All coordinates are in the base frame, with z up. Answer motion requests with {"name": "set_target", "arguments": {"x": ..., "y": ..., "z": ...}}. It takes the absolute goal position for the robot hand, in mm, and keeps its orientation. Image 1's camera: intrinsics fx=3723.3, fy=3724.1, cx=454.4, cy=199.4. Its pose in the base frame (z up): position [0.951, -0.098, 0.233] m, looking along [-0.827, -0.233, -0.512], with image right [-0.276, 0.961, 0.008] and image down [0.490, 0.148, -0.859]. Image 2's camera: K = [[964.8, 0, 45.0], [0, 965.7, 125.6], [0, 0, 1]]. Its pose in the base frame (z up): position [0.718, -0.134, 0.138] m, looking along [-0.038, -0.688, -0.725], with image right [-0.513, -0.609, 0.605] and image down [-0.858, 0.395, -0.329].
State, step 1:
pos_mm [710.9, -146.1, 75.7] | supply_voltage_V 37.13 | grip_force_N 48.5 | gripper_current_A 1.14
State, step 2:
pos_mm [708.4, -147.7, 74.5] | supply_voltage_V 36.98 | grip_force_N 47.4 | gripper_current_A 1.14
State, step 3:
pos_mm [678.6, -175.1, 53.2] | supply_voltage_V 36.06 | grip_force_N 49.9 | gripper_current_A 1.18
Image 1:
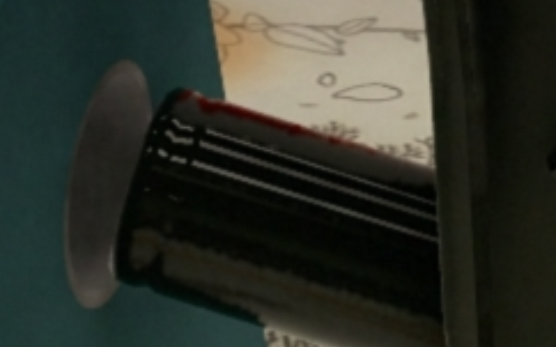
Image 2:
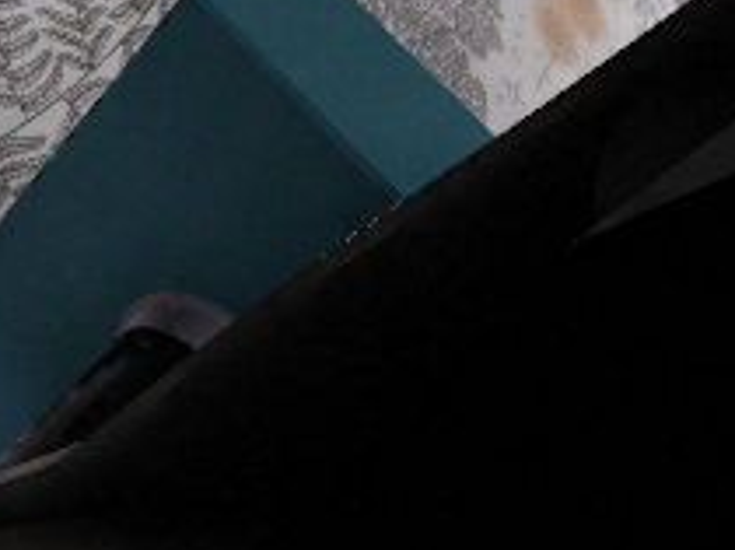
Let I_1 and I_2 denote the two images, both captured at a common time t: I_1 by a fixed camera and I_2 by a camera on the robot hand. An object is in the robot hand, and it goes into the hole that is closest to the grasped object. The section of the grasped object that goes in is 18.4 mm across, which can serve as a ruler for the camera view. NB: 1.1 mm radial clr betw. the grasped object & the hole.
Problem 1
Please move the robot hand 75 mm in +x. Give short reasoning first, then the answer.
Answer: Now at [678.6, -175.1, 53.2]
Move by [75.0, 0.0, 0.0]
x: 678.6 + 75.0 = 753.6
y: -175.1 + 0.0 = -175.1
z: 53.2 + 0.0 = 53.2
Answer: {"name": "set_target", "arguments": {"x": 753.6, "y": -175.1, "z": 53.2}}

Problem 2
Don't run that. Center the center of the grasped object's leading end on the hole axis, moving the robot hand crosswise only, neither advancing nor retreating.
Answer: {"name": "set_target", "arguments": {"x": 677.5, "y": -175.1, "z": 51.6}}

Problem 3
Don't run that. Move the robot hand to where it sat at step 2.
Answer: {"name": "set_target", "arguments": {"x": 708.4, "y": -147.7, "z": 74.5}}
